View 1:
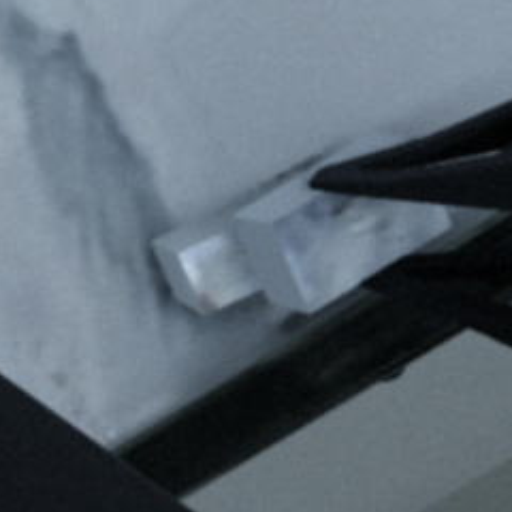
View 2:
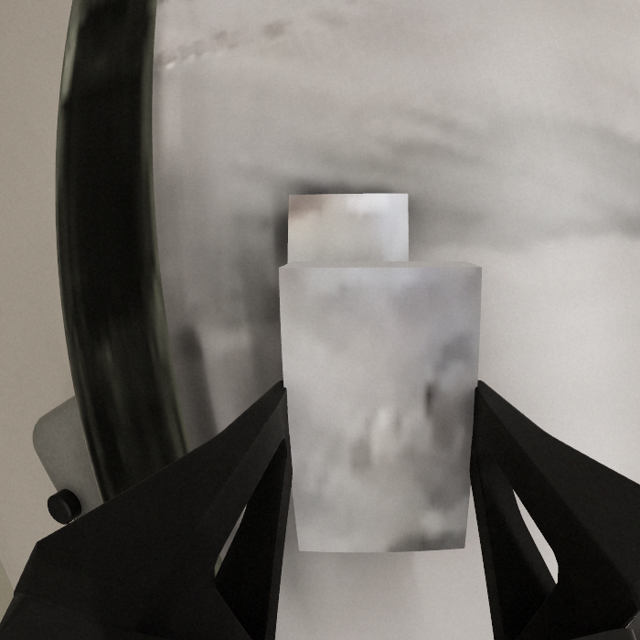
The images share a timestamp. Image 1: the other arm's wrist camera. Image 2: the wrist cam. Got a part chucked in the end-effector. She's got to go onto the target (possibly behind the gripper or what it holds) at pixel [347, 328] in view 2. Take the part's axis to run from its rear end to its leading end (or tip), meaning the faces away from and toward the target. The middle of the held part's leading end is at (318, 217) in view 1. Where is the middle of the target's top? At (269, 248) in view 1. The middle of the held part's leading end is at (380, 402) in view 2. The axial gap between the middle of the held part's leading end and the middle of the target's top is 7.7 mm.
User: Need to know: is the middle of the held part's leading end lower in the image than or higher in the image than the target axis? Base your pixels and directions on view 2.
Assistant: Lower
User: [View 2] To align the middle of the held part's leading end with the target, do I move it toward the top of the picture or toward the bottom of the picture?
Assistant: Up
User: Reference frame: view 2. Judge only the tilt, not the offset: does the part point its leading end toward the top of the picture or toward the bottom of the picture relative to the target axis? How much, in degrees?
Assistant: Up, 9 deg
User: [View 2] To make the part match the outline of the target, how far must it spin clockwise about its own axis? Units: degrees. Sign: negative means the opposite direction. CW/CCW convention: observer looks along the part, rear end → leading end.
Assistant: 0
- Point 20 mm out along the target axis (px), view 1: (309, 263)
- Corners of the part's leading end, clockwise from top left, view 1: (231, 215), (368, 133), (403, 218), (268, 301)
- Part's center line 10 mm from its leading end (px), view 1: (343, 221)
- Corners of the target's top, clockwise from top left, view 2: (287, 193), (409, 192), (410, 458), (290, 457)
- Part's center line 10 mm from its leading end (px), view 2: (380, 417)
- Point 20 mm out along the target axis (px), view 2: (341, 334)
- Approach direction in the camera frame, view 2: [-0.03, 0.05, 1.00]
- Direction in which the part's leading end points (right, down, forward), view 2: [-0.04, -0.11, 0.99]
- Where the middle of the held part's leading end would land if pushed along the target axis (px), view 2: (380, 396)
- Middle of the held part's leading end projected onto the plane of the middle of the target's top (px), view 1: (302, 212)
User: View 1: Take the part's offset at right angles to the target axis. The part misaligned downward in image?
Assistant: No
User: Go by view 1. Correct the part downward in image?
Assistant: Yes
